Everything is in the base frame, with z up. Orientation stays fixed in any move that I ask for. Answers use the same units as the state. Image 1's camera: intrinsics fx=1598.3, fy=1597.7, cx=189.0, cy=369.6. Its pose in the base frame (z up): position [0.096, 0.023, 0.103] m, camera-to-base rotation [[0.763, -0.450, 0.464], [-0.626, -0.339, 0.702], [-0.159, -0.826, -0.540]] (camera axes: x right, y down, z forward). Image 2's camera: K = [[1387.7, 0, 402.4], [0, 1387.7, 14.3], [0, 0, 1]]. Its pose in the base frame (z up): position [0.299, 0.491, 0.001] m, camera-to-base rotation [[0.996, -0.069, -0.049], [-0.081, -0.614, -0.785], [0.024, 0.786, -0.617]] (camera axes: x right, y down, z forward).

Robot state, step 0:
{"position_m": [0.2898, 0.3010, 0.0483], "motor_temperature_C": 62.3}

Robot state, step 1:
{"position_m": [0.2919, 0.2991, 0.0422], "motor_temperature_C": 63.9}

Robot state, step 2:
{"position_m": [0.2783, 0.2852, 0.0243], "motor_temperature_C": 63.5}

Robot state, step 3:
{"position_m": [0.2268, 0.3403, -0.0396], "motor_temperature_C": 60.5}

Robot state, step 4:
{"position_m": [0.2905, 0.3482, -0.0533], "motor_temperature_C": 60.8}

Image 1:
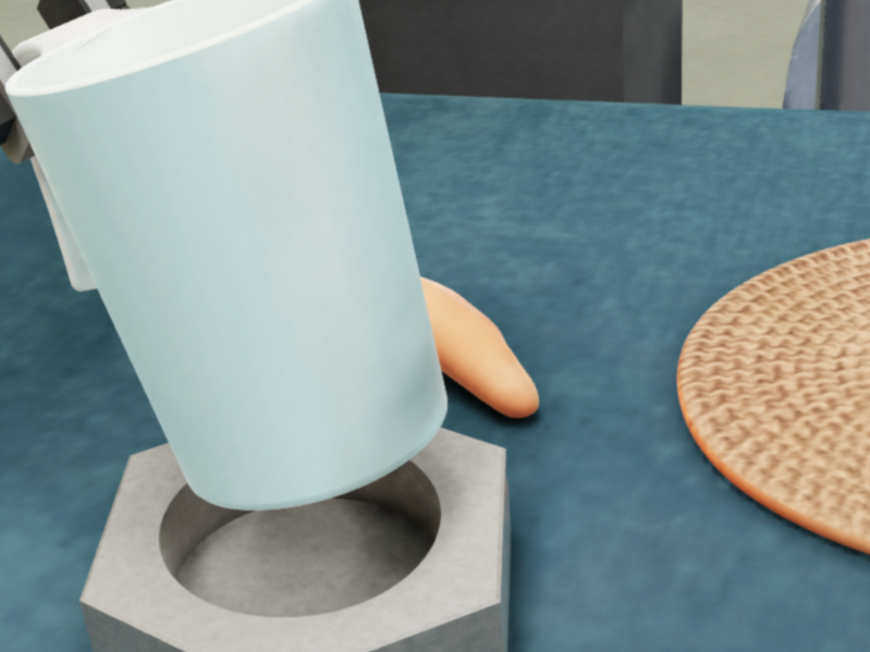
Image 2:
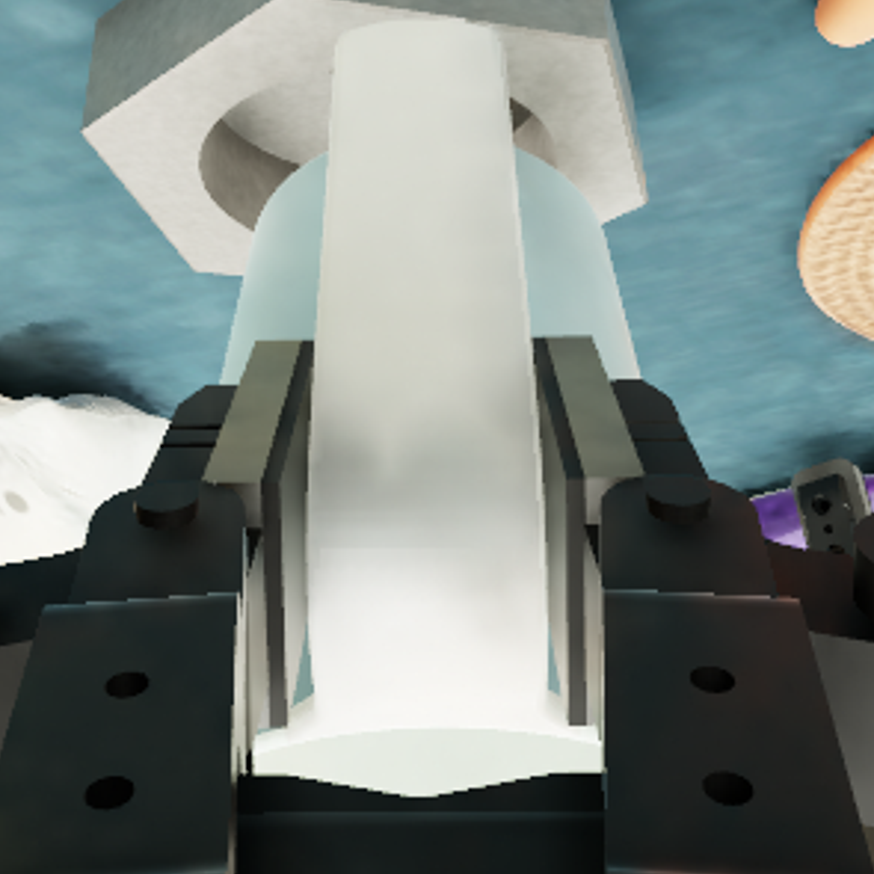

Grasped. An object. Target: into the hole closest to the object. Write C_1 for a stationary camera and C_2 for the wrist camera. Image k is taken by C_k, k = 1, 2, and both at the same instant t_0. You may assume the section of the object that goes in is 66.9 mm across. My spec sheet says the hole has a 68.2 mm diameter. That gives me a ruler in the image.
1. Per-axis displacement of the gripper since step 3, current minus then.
[0.0637, 0.0079, -0.0137]

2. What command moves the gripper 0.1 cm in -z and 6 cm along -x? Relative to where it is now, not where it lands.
[-0.0600, 0.0000, -0.0010]

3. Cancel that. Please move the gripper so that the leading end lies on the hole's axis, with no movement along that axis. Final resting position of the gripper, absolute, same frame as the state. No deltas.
[0.2816, 0.3487, -0.0533]
